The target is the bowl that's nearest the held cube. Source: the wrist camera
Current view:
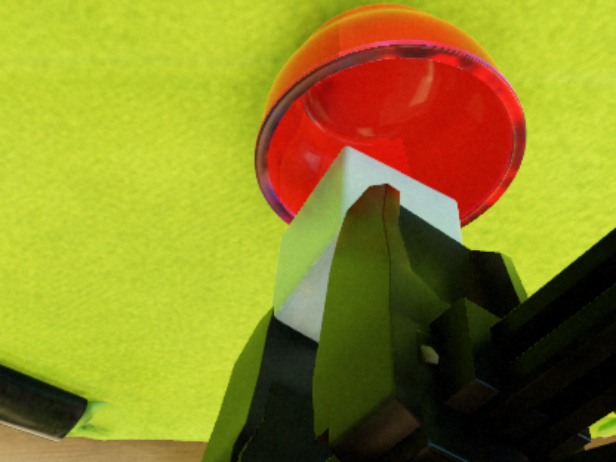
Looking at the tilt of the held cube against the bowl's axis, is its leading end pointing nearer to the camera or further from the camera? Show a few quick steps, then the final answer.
If it were straight, the held cube would be seen about 46° from end-on
It's seen about 37° from end-on
Its tail end leans 46 - 37 = 9° nearer to the camera, so its leading end points further from the camera
Final answer: Further

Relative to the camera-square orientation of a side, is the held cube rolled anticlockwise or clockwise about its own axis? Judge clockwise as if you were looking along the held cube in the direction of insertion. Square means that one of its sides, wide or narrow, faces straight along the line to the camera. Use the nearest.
Clockwise

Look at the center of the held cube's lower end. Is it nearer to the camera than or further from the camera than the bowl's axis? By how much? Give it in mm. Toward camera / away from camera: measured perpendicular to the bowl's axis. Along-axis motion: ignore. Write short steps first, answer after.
Leading end at (366, 219), bowl at (389, 162)
Gap along the axis ≈ 3.7 mm
Pushed straight in, it lands at (364, 204)
Its miss has a component of 38.1 px further from the camera
Scale that way ≈ 4.01 px/mm
Offset = 38.1 / 4.01 = 9.5 mm
Final answer: Further, 9.5 mm

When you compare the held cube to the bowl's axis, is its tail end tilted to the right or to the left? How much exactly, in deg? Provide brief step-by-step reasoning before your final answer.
Leading end at (366, 219)
10 mm back along its center line: (365, 253)
If it were straight, that would be at (371, 260)
The difference has a component of 4.1 px to the left
At about 5.79 px/mm, that's 4.1 / 5.79 = 0.7 mm
Its tail end leans asin(0.7 / 10) = 4° that way, so its leading end points to the right
Final answer: Left, 4 degrees
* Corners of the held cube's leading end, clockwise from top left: (345, 141), (458, 198), (383, 286), (279, 237)
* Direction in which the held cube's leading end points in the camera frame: [0.09, -0.67, 0.74]
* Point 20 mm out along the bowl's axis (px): (402, 246)
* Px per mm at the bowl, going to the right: 5.8
